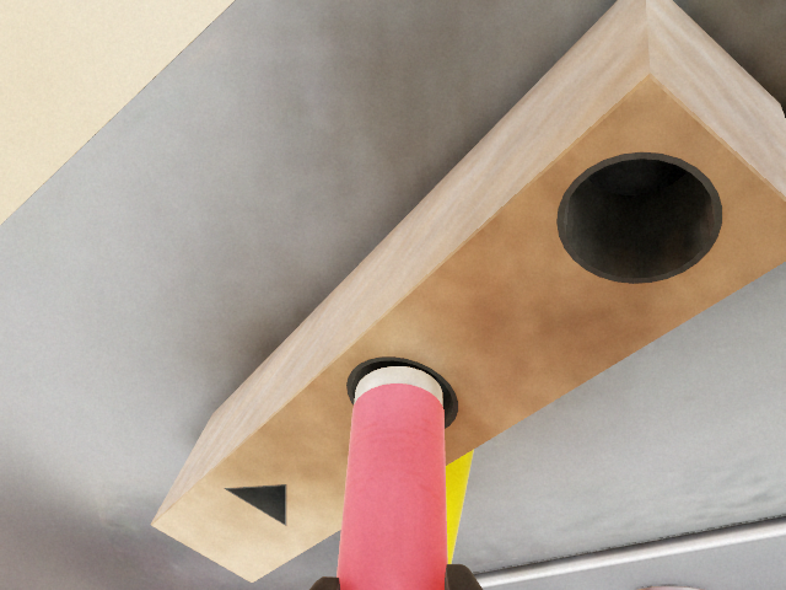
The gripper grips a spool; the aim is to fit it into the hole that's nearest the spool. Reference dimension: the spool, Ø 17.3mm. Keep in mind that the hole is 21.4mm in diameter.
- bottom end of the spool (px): [398, 394]
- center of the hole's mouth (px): [401, 398]
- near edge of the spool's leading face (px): [407, 364]
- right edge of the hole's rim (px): [451, 414]
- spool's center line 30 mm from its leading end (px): [394, 534]
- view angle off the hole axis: 50.2°
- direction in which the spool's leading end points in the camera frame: [0.03, -0.66, 0.75]
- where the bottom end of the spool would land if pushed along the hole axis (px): [404, 377]
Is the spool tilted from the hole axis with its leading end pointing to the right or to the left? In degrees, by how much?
left, 11.9°
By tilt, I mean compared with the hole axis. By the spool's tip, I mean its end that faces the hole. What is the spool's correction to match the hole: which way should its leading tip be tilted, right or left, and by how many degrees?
Right, 11.9 degrees
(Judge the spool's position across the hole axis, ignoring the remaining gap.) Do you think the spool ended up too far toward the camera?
Yes
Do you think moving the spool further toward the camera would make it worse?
Yes
